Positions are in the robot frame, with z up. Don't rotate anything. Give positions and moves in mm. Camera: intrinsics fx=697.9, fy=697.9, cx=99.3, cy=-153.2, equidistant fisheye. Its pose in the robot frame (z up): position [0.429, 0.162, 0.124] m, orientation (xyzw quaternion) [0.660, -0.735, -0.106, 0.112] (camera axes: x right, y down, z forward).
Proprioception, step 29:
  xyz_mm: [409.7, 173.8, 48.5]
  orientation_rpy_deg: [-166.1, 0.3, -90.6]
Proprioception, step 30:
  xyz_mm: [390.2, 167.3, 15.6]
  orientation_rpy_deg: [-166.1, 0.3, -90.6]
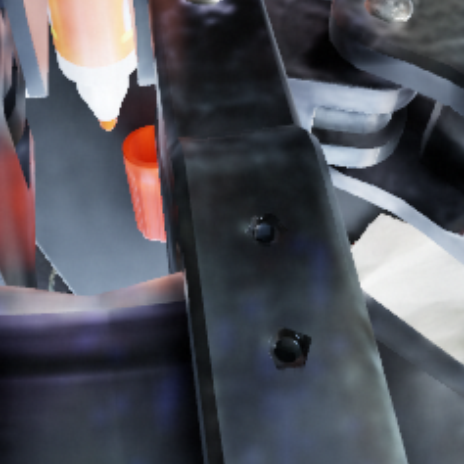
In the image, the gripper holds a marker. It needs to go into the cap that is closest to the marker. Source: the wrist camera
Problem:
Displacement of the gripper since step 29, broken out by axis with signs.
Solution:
[-19.5, -6.5, -32.9]

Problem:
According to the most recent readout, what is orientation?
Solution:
[-166.1, 0.3, -90.6]

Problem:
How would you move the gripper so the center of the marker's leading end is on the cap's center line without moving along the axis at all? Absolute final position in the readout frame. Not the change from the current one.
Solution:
[390.2, 157.8, 18.1]
